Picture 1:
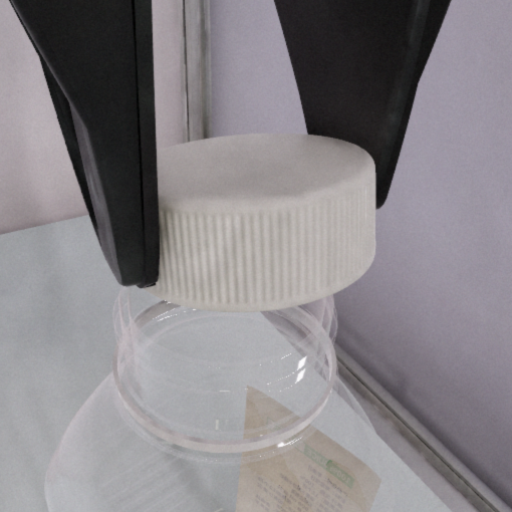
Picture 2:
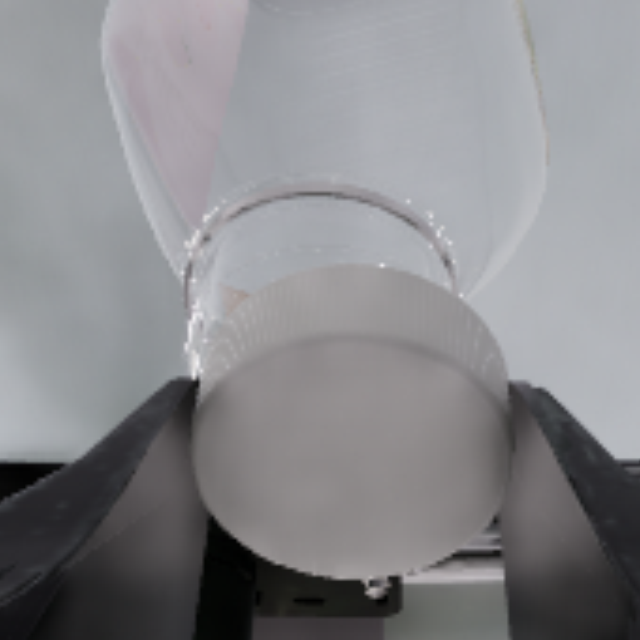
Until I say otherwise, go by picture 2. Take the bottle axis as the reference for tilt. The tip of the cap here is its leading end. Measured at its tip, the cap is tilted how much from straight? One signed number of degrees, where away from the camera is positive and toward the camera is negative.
+9°
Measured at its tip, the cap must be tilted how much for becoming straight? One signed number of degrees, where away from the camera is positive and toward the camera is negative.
-9°
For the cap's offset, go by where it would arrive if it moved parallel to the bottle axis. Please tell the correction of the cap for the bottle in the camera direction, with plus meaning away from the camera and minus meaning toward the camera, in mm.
+2.3 mm
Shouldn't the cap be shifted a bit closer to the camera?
No
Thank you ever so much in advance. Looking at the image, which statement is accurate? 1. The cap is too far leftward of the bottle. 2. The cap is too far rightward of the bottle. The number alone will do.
2
